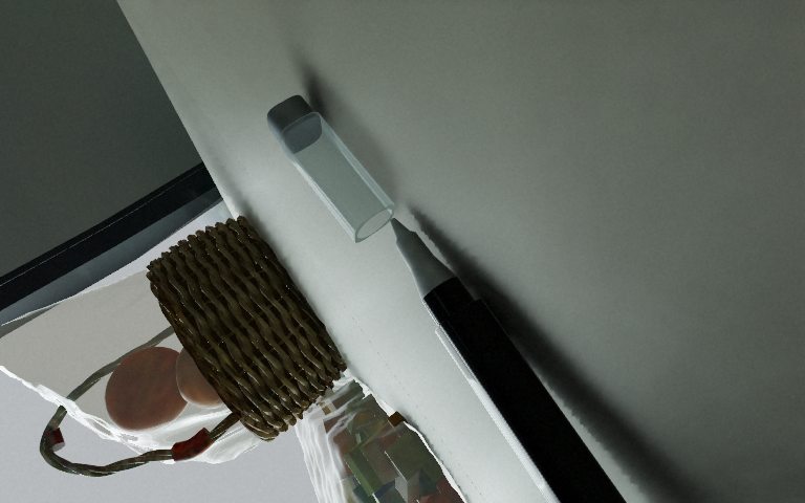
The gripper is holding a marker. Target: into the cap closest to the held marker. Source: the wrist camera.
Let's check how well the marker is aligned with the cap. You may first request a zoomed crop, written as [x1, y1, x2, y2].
[320, 160, 520, 360]
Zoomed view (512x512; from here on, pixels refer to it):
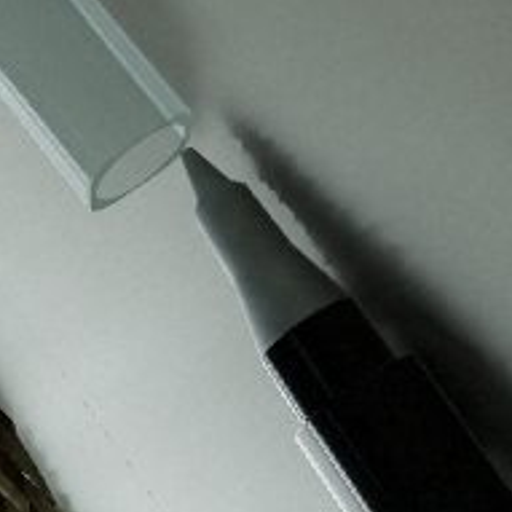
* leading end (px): (183, 148)
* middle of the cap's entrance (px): (141, 162)
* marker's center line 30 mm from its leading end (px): (404, 470)
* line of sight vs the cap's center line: 72 deg
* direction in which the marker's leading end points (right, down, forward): [-0.54, -0.80, 0.27]
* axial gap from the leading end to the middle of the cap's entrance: 1.9 mm
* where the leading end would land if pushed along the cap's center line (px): (169, 130)
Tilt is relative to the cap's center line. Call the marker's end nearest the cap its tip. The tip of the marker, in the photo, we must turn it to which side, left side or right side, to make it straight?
left
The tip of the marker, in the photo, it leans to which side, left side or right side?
right
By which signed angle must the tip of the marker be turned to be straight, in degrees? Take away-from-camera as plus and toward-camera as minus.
-2°
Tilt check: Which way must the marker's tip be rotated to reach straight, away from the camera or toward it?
The tip must be rotated 2° toward the camera.
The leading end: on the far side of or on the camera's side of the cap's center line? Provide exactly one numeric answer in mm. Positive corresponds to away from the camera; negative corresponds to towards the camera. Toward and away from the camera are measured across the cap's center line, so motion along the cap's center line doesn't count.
-1.7
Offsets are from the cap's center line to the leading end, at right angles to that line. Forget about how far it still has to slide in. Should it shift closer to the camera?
No
